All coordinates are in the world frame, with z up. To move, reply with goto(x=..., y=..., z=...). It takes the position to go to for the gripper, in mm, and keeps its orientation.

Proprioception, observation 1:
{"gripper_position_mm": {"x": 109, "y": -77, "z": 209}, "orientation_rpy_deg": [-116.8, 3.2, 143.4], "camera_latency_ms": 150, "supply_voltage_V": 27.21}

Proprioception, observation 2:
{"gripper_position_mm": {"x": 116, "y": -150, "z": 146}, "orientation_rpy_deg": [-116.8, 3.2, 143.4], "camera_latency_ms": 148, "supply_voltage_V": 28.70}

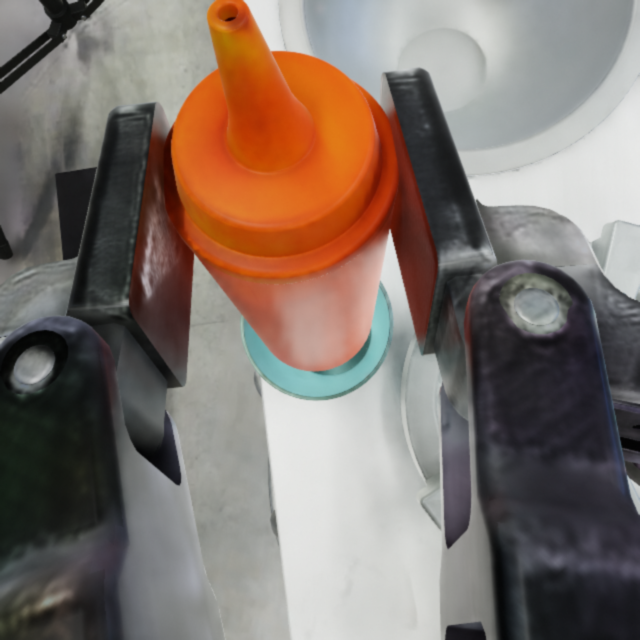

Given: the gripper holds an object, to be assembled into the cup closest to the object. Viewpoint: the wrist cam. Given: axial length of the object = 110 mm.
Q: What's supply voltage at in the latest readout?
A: 28.70 V

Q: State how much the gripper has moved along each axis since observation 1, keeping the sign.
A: {"x": 7, "y": -73, "z": -63}

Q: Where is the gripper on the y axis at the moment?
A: -150 mm
